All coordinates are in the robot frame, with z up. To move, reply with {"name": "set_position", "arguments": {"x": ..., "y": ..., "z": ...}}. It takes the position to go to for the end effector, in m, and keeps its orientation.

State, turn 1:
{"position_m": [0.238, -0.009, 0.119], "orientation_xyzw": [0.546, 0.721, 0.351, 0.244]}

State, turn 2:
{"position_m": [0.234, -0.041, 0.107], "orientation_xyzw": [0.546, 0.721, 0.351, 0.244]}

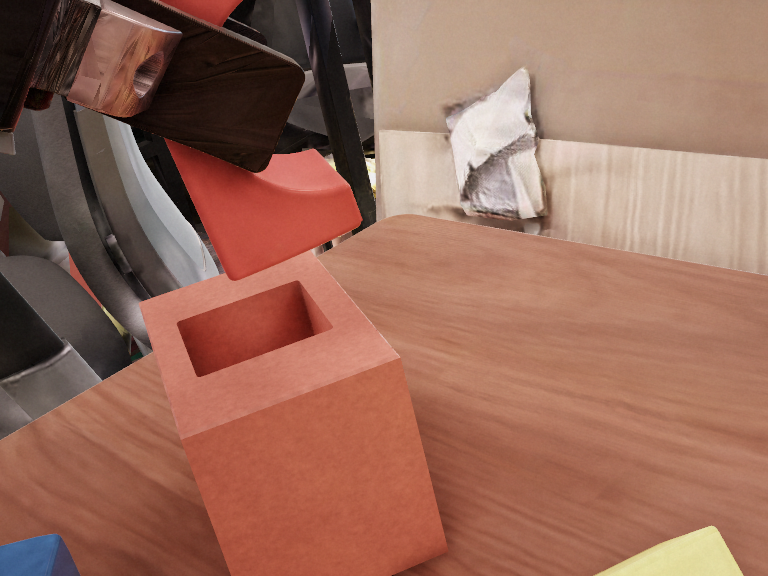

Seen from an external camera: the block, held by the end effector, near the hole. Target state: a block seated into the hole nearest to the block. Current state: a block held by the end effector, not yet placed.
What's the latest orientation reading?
[0.546, 0.721, 0.351, 0.244]

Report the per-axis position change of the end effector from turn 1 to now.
[-0.004, -0.032, -0.012]

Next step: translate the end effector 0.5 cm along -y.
{"name": "set_position", "arguments": {"x": 0.234, "y": -0.046, "z": 0.107}}

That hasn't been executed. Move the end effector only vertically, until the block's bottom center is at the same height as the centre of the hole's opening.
{"name": "set_position", "arguments": {"x": 0.234, "y": -0.041, "z": 0.081}}
